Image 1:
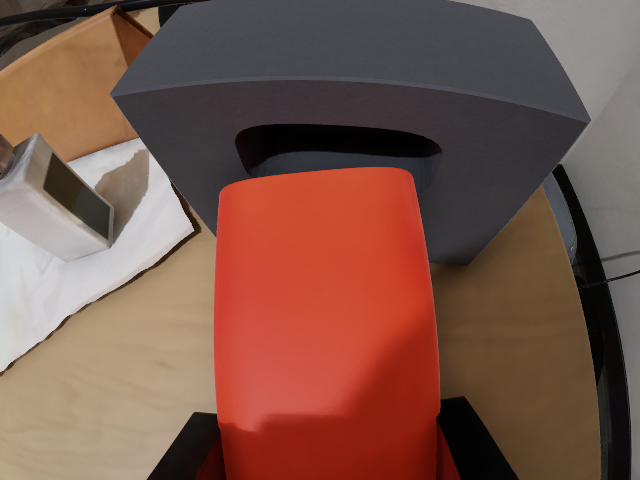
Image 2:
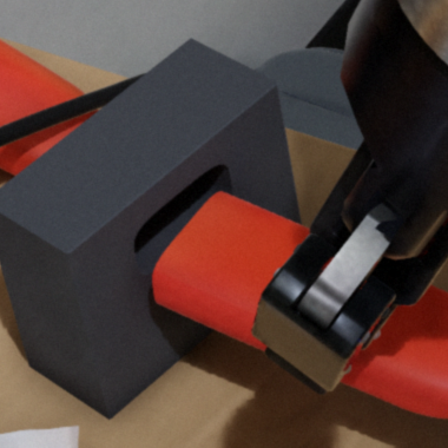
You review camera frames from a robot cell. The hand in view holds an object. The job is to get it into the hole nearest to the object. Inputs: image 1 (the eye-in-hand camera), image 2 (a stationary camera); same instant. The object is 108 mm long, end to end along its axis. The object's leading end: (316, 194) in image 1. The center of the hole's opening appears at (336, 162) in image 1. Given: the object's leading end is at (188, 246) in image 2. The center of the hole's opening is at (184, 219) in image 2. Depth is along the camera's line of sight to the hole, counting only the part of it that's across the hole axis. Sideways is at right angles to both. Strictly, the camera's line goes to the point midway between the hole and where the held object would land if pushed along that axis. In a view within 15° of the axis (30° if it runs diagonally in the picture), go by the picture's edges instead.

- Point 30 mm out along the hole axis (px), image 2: (255, 260)

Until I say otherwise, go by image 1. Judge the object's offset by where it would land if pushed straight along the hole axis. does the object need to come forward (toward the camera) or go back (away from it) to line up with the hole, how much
forward, 6.2 mm

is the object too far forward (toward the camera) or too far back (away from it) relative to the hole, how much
too far back, 6.2 mm
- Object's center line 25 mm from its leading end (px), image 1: (323, 312)

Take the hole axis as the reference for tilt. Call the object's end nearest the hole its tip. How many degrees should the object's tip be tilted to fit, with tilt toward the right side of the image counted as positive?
11°

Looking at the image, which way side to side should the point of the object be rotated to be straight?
Right
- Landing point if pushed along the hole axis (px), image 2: (177, 240)

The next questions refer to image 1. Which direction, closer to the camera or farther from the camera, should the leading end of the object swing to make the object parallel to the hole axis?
Farther
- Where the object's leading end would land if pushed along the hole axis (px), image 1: (319, 177)
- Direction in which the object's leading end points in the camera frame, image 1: [-0.06, -0.94, 0.35]
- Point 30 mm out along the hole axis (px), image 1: (318, 307)

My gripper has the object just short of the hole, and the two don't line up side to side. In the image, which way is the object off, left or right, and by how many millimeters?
Left, 3.2 mm

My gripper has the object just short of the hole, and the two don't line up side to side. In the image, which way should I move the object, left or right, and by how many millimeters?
Right, 3.2 mm
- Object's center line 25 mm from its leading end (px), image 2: (257, 276)
